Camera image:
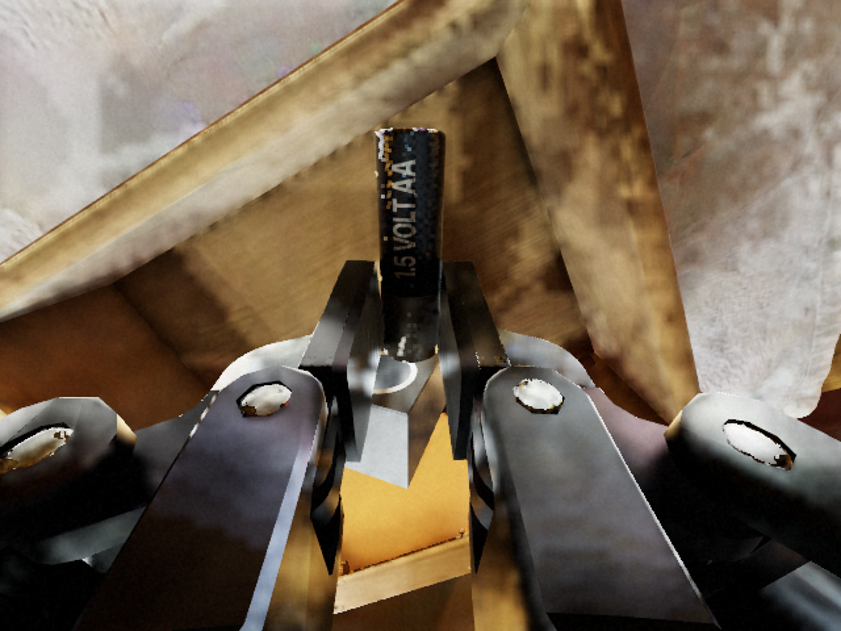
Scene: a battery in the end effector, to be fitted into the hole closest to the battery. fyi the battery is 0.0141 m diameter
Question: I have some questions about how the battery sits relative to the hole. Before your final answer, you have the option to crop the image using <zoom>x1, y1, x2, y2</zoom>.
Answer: <zoom>240, 160, 540, 460</zoom>
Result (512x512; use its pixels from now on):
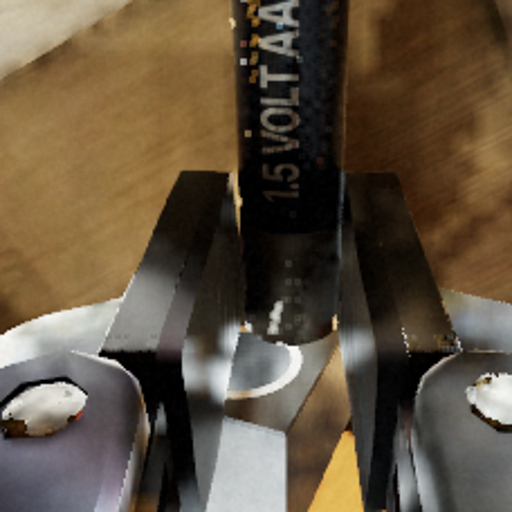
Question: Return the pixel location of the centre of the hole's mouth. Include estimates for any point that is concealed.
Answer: (241, 358)
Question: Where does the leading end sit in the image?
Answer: (291, 329)
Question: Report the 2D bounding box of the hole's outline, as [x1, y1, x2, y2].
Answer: [189, 331, 291, 391]
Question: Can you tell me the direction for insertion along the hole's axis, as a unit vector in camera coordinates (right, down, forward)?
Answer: [-0.02, 0.90, 0.44]
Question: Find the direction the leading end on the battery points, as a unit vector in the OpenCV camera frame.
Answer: [-0.01, 0.91, 0.42]
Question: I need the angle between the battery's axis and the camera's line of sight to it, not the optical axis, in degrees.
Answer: 58.6°
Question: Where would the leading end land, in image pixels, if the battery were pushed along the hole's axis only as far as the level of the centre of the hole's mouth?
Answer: (291, 342)
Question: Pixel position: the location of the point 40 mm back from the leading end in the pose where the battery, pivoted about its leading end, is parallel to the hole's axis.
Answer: (292, 48)
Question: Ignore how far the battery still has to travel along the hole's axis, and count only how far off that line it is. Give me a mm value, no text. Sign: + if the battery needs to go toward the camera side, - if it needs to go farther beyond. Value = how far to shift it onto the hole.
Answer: 4.0
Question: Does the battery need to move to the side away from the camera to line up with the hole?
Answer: No
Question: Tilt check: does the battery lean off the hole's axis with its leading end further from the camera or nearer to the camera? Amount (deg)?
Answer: nearer, 1.0°
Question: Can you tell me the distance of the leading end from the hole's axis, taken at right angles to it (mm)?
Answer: 8.6 mm
